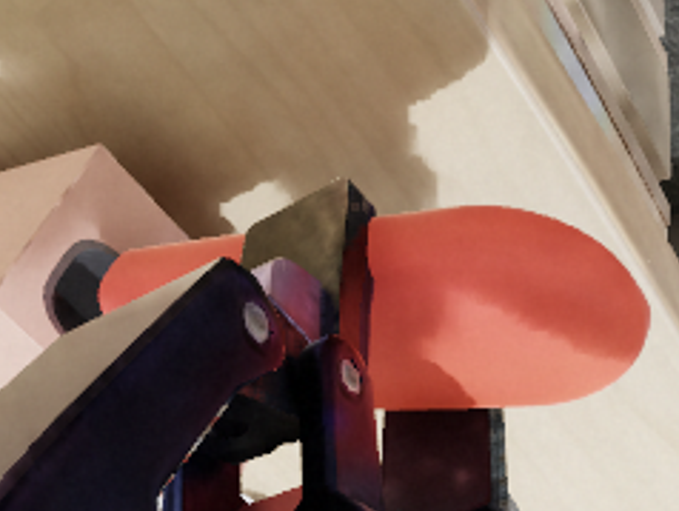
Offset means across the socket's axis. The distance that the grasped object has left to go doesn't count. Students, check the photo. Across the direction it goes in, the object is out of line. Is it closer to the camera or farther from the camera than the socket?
Farther
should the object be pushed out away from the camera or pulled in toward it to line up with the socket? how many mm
pulled in toward the camera, 2 mm
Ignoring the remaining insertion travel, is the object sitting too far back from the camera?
Yes.
